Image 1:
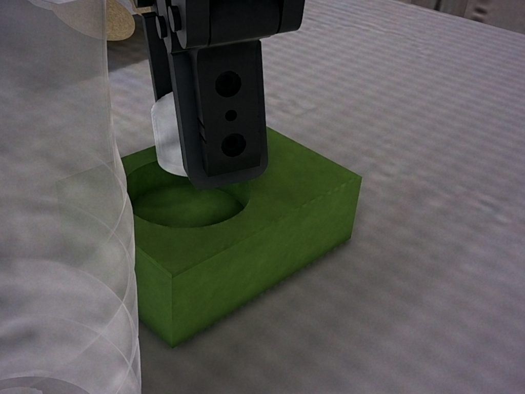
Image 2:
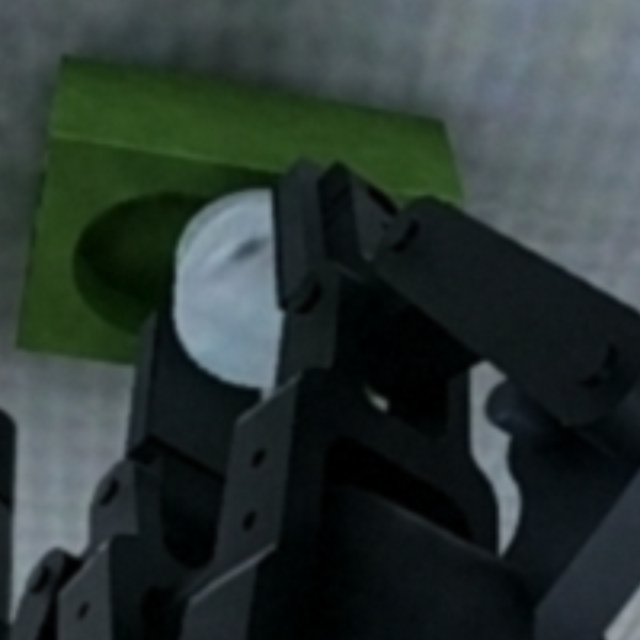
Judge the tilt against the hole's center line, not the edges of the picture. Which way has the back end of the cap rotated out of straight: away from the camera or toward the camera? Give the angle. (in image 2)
Toward the camera, 9°
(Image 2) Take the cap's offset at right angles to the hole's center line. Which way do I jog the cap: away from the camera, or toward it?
away
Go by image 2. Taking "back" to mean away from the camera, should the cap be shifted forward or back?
back
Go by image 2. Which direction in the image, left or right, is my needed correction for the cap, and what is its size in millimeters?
Left, 16.2 mm
